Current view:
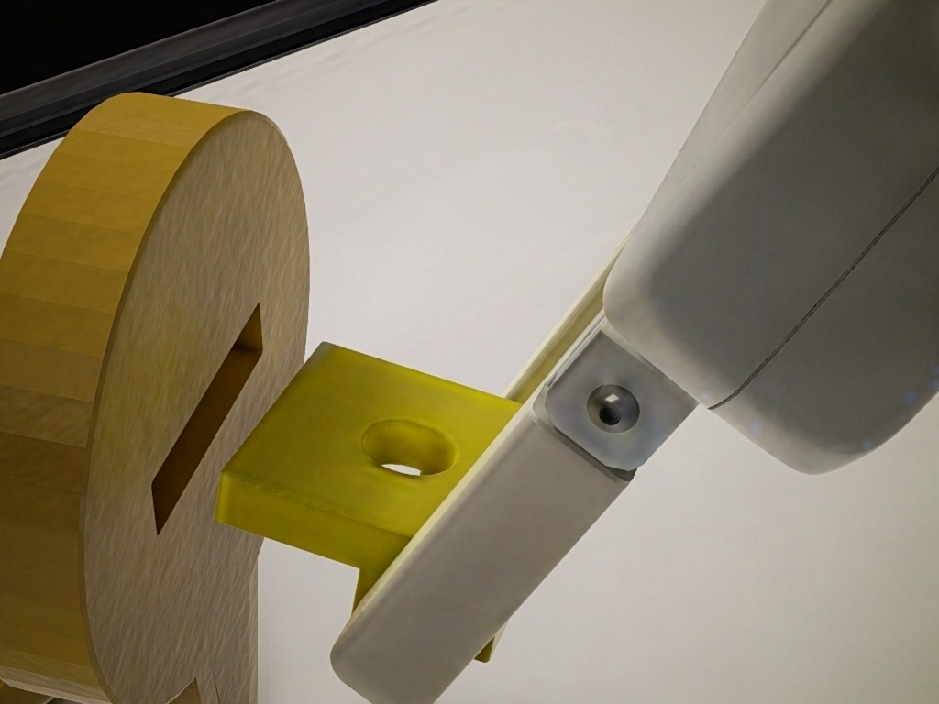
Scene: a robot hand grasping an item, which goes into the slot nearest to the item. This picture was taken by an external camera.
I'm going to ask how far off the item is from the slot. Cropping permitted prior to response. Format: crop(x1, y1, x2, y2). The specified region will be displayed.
crop(130, 160, 600, 630)
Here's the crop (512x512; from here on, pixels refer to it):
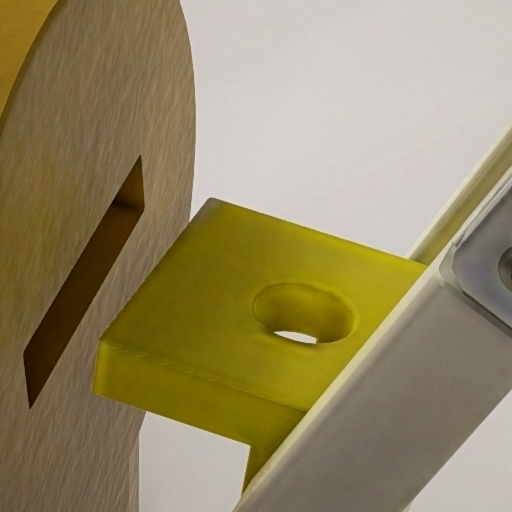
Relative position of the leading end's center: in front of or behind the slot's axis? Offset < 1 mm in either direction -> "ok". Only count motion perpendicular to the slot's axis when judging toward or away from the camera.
ok
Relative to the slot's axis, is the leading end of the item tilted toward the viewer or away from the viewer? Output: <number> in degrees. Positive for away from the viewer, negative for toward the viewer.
-3
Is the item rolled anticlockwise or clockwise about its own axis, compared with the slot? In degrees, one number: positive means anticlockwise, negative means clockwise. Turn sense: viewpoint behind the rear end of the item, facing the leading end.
-11
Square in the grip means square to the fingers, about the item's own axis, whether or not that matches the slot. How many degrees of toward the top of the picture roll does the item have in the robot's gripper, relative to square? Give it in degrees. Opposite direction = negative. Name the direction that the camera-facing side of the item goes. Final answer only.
-1
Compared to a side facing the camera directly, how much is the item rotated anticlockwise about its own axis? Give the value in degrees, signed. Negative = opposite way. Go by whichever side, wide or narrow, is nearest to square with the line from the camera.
34
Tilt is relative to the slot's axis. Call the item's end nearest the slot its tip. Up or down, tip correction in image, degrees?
Down 7°
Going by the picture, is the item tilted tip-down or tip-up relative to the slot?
tip-up
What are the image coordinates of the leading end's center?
(152, 289)
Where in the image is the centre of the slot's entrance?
(87, 276)
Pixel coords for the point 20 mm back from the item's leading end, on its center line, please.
(268, 327)
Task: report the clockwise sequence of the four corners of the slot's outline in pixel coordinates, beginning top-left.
(141, 152), (145, 209), (29, 410), (22, 352)
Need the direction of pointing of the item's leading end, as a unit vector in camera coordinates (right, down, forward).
[-0.94, -0.30, 0.16]
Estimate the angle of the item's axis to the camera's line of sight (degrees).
76
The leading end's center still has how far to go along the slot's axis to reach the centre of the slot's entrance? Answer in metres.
0.0111 m
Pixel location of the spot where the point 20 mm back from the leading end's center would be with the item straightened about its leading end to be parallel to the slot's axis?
(270, 312)
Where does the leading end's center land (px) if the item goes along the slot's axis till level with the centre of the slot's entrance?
(88, 276)
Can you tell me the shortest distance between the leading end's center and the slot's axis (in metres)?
0.0002
